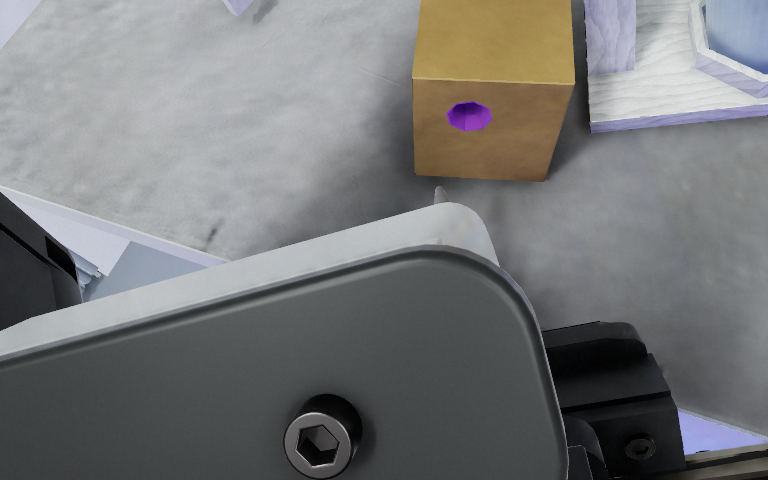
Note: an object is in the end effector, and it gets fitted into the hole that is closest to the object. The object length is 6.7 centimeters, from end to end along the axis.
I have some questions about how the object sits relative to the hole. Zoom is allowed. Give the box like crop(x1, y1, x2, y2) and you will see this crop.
crop(360, 70, 530, 240)
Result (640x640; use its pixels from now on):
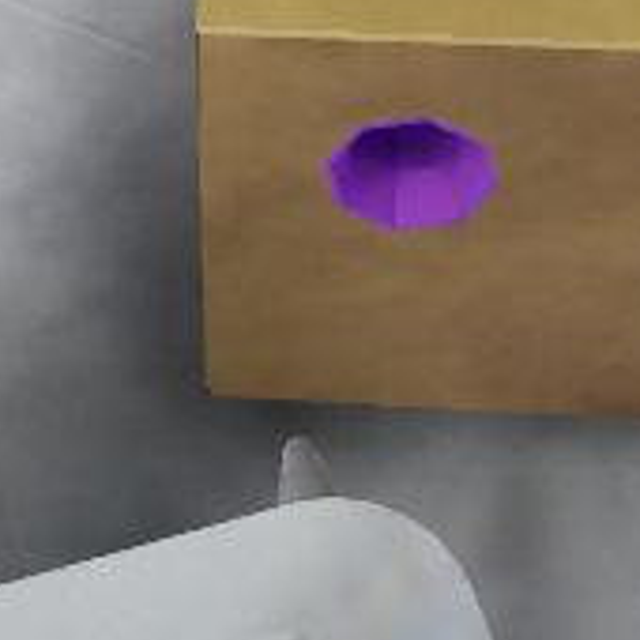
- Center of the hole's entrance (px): [410, 175]
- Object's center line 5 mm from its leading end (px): [304, 482]
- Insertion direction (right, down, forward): [0.11, -0.88, 0.47]
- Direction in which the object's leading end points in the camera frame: [-0.09, -0.85, 0.52]
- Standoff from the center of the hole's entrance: 27 mm
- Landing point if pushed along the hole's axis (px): [314, 229]

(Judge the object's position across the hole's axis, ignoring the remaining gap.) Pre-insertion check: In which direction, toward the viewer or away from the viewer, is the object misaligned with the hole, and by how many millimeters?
Away from the viewer, 9 mm

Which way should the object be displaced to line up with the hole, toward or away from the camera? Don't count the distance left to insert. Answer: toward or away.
toward

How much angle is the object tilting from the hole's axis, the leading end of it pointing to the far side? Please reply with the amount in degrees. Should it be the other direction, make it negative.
2.8

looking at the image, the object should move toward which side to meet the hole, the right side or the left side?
the right side

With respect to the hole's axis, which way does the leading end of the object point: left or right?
Left

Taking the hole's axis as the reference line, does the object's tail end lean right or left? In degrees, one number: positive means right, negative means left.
11.8
